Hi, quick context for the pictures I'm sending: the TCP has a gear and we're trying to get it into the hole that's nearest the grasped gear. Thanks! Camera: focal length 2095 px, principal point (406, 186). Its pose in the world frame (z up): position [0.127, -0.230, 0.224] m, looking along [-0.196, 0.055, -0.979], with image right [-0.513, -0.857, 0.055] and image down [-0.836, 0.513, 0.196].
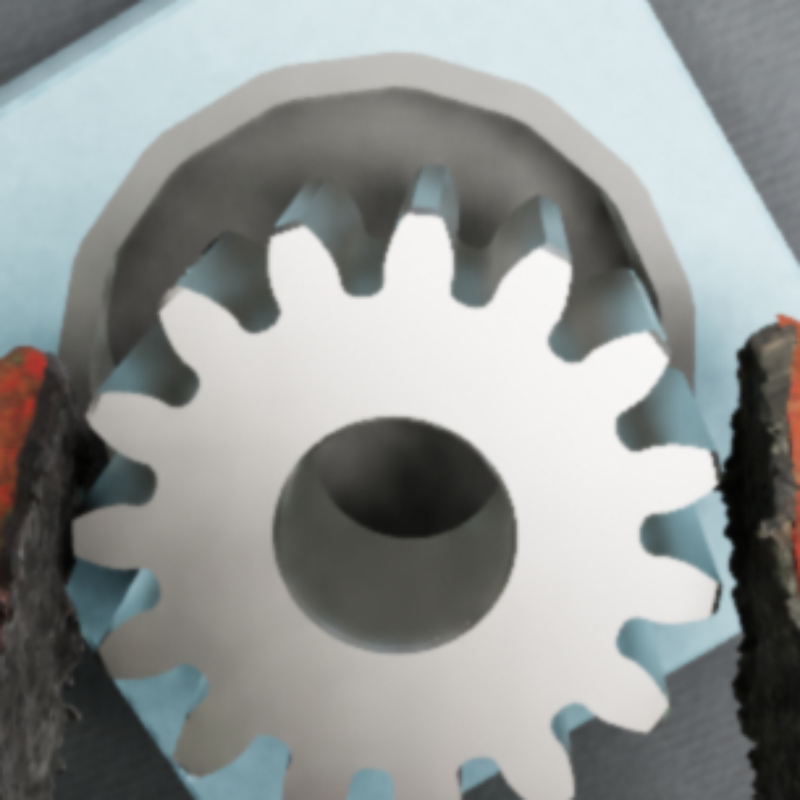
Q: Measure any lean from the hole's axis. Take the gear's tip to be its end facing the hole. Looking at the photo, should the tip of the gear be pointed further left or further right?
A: It should be pointed further left.
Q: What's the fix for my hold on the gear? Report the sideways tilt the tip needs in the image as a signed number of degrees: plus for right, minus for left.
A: -5°
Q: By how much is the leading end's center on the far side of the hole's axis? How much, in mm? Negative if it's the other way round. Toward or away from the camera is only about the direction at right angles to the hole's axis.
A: 4
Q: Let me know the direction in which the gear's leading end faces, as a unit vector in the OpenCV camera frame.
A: [0.04, -0.12, 0.99]
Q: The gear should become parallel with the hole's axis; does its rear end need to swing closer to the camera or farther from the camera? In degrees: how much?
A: 5° farther
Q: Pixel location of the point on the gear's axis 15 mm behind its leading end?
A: (401, 493)
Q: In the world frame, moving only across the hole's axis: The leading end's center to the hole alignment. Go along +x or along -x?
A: +x
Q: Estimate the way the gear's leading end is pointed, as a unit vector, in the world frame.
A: [-0.11, -0.04, -0.99]
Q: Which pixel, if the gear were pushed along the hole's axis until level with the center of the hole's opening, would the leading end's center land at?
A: (405, 414)
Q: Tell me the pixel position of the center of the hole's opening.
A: (379, 371)
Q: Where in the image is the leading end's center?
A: (409, 441)
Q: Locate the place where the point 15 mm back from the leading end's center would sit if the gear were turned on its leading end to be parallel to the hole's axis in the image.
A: (422, 509)
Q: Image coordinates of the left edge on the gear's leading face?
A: (135, 481)
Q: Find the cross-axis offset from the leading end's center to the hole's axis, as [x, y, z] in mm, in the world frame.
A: [4.1, -0.1, 0.0]
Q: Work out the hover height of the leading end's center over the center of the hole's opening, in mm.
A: 7
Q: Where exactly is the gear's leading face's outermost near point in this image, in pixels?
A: (367, 165)
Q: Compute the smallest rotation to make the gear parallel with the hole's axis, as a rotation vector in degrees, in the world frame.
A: [2, -6, 0]
